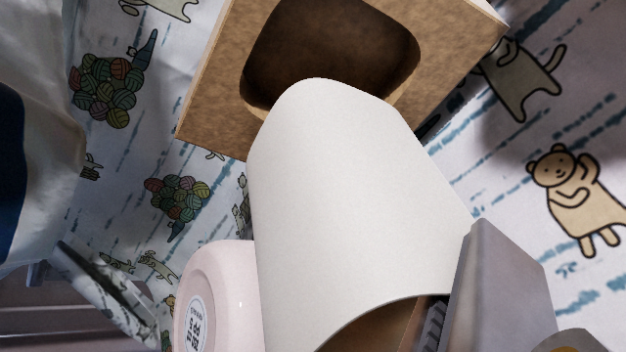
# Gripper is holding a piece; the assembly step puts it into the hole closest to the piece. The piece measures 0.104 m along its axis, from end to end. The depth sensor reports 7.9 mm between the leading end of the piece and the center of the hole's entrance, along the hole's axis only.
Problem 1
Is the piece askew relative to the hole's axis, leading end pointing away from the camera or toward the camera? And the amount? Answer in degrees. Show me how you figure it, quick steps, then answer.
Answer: If it were straight, the piece would be seen about 41° from end-on
It's seen about 40° from end-on
Its back end leans 41 - 40 = 1° toward the camera, so its leading end points away from the camera
Final answer: 1° away

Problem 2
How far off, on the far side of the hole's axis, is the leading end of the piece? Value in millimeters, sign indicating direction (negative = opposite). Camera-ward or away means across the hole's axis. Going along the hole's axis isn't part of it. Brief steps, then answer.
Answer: Leading end at (323, 145), hole at (328, 77)
Gap along the axis ≈ 7.9 mm
Pushed straight in, it lands at (322, 135)
Its miss has a component of 55.8 px away from the camera
Scale that way ≈ 1.78 px/mm
Offset = 55.8 / 1.78 = 31.3 mm
Final answer: 31.3

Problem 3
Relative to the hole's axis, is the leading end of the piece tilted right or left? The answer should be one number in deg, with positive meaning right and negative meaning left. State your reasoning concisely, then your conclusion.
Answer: Leading end at (323, 145)
50 mm back along its center line: (353, 224)
If it were straight, that would be at (333, 231)
The difference has a component of 20.2 px right
At about 2.6 px/mm, that's 20.2 / 2.6 = 7.8 mm
Its back end leans asin(7.8 / 50) = 9° that way, so its leading end points left
Final answer: -9

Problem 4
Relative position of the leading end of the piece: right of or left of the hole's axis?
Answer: left

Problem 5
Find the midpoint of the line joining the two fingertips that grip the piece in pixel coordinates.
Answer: (486, 268)

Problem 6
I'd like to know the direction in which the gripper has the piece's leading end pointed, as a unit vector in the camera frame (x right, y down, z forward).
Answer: [-0.21, -0.66, 0.72]

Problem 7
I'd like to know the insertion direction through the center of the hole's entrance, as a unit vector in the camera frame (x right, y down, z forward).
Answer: [-0.06, -0.71, 0.70]

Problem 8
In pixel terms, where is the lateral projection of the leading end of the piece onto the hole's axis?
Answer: (330, 87)
